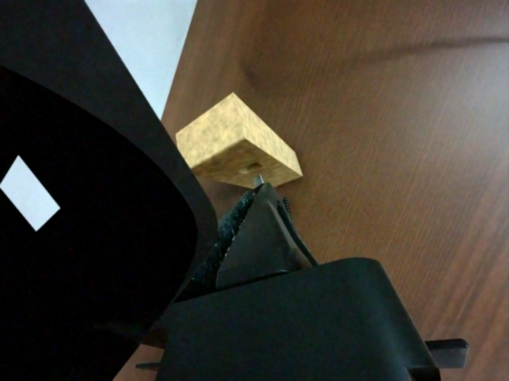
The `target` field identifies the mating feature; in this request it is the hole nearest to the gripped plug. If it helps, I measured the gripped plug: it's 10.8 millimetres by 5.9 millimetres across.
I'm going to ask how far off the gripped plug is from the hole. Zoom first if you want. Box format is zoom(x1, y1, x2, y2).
zoom(210, 130, 310, 230)
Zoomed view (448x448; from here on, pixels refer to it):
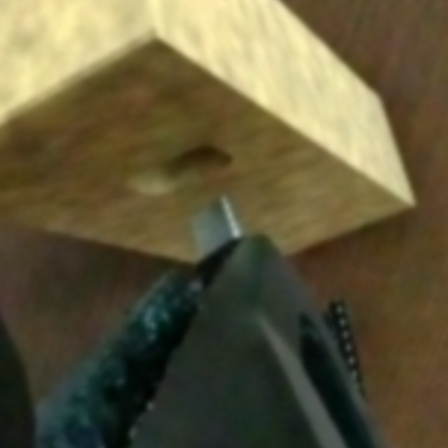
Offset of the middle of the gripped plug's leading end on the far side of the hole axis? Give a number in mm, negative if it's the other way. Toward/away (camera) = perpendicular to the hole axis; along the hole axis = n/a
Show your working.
Leading end at (208, 208), hole at (179, 171)
Gap along the axis ≈ 7.2 mm
Pushed straight in, it lands at (197, 165)
Its miss has a component of 1.1 px to the near side
Scale that way ≈ 2.38 px/mm
Offset = 1.1 / 2.38 = 0.5 mm
Answer: -0.5
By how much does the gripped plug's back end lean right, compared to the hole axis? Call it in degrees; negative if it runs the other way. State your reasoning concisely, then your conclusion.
Leading end at (208, 208)
10 mm back along its center line: (230, 266)
If it were straight, that would be at (225, 269)
The difference has a component of 5.5 px right
At about 6.68 px/mm, that's 5.5 / 6.68 = 0.8 mm
Its back end leans asin(0.8 / 10) = 5° that way, so its leading end points left
Answer: 5
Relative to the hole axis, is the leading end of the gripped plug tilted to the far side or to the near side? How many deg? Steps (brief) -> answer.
If it were straight, the gripped plug would be seen about 71° from end-on
It's seen about 69° from end-on
Its back end leans 71 - 69 = 2° to the near side, so its leading end points to the far side
Answer: 2° to the far side
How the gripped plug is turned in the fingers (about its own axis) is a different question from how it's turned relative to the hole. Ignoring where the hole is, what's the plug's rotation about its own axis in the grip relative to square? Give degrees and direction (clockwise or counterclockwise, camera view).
16° counterclockwise
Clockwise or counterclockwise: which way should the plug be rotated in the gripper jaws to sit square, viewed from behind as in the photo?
Clockwise
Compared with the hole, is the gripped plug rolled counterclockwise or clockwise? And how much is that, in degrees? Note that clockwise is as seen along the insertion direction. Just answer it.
15° counterclockwise
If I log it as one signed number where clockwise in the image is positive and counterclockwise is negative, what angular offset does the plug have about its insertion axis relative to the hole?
-15°
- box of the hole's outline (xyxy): [126, 146, 231, 194]
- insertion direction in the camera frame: [-0.24, -0.94, 0.25]
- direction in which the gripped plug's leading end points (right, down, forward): [-0.32, -0.90, 0.30]
